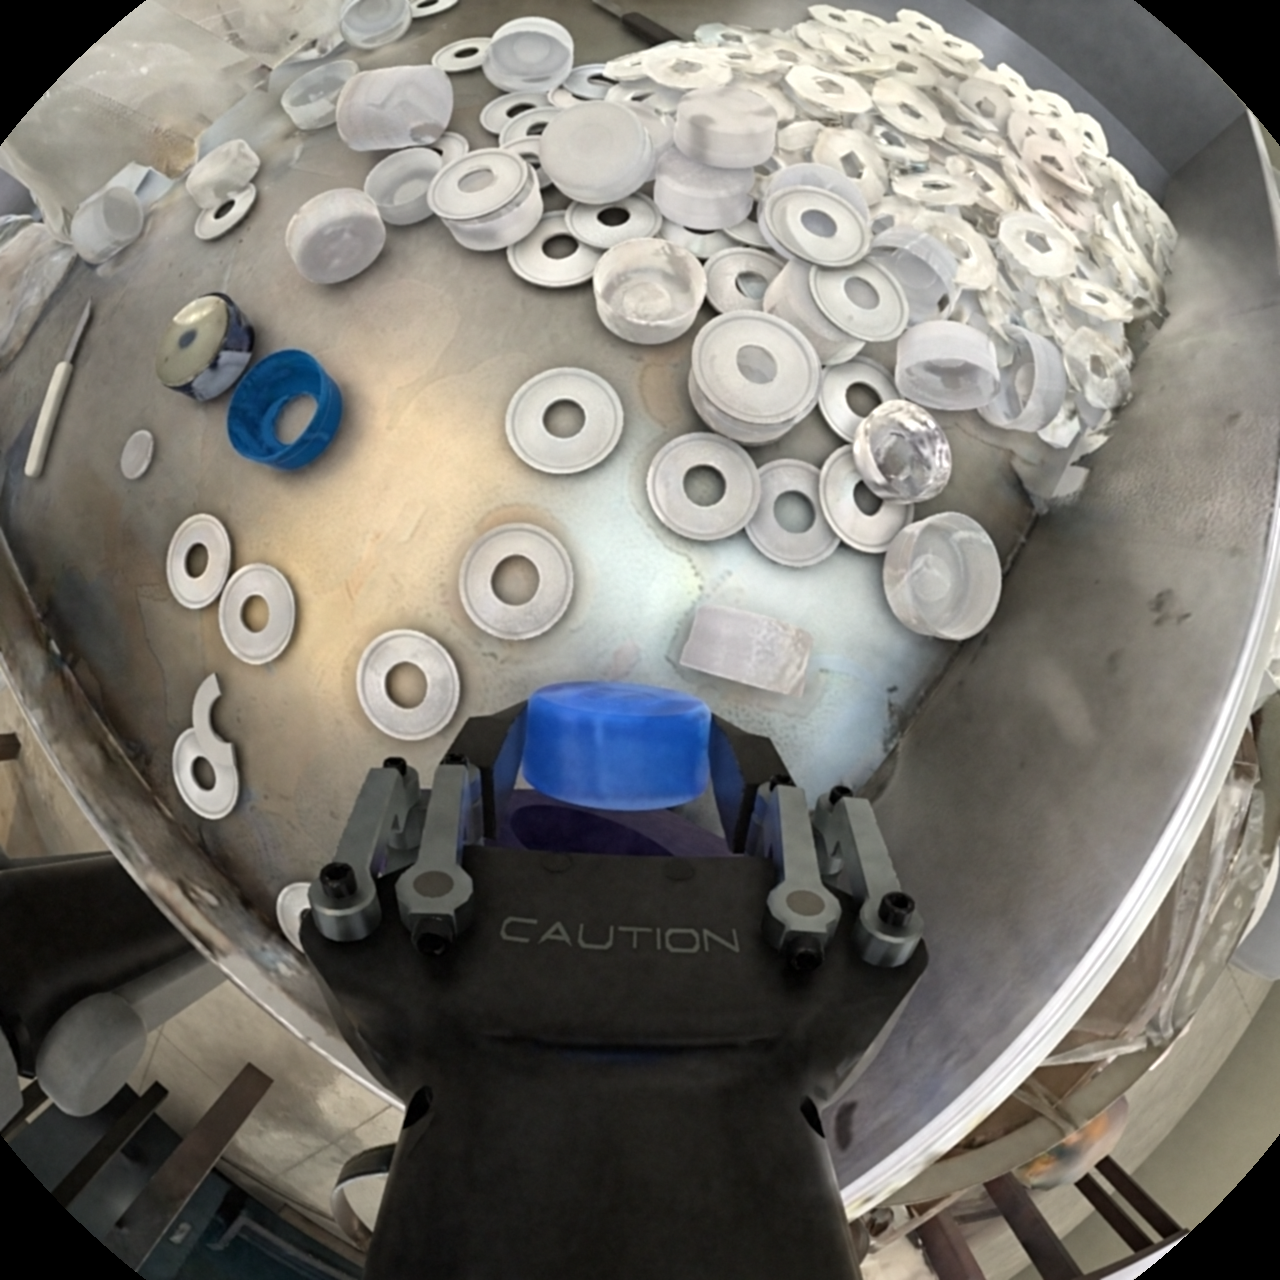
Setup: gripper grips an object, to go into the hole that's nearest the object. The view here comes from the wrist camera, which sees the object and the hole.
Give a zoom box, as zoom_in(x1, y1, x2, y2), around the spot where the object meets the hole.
zoom_in(410, 640, 830, 1060)
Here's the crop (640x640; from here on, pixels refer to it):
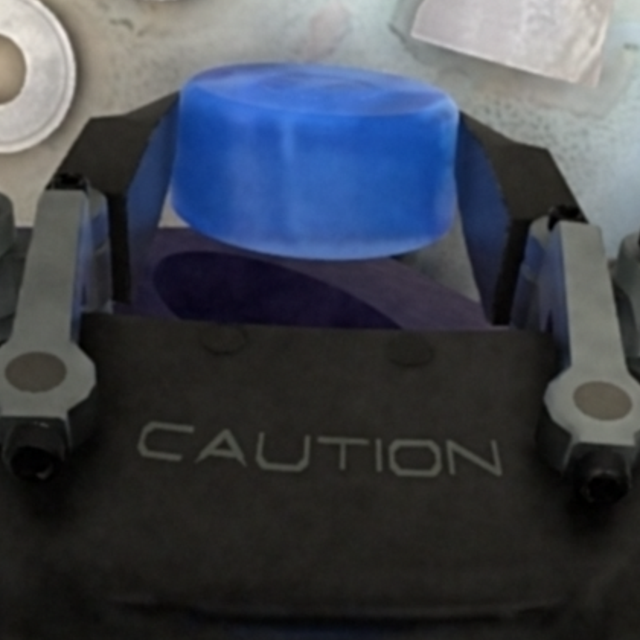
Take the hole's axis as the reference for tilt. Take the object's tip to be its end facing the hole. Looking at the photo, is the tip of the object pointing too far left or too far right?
It's pointing too far right.
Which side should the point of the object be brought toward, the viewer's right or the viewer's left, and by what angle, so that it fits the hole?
The viewer's left, 15°
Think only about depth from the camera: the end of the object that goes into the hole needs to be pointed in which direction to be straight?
Toward the camera
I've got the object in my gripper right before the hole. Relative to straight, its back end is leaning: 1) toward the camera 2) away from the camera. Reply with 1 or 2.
1
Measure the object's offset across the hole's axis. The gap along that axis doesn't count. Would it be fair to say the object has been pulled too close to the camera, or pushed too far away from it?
pushed
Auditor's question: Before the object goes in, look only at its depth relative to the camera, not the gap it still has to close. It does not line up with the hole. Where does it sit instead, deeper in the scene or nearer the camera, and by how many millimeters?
Deeper in the scene, 2.1 mm
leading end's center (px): [311, 205]
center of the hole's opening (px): [290, 315]
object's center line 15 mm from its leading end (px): [316, 135]
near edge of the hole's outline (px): [270, 371]
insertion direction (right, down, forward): [-0.35, 0.94, -0.01]
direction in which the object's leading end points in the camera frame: [-0.08, 0.99, 0.09]
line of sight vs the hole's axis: 69°
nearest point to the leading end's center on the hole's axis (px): [329, 214]
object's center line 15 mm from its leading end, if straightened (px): [337, 137]
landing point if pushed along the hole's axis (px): [273, 305]
